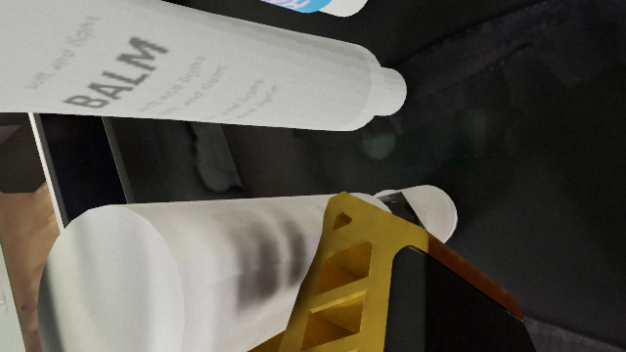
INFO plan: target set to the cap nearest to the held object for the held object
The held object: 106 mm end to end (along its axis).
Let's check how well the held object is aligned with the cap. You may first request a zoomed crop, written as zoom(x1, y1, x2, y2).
zoom(240, 90, 480, 330)
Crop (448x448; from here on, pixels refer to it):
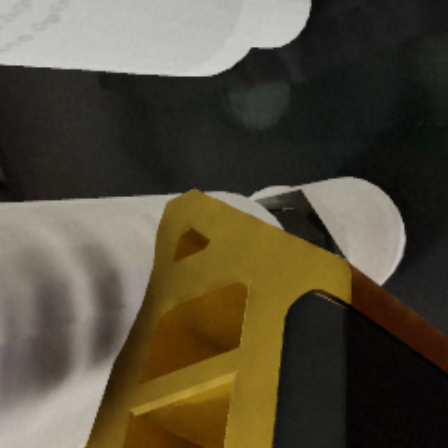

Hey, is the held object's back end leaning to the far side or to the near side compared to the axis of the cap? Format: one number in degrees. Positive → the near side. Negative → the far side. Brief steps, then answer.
Leading end at [280, 257]
50 mm back along its center line: [127, 303]
If it were straight, that would be at [80, 314]
The difference has a component of 45.1 px to the near side
At about 5.91 px/mm, that's 45.1 / 5.91 = 7.6 mm
Its back end leans asin(7.6 / 50) = 9° that way, so its leading end points to the far side
Answer: 9
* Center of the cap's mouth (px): [285, 255]
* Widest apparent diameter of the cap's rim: 112 px
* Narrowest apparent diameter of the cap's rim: 95 px
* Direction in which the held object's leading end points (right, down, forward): [0.50, -0.03, 0.86]
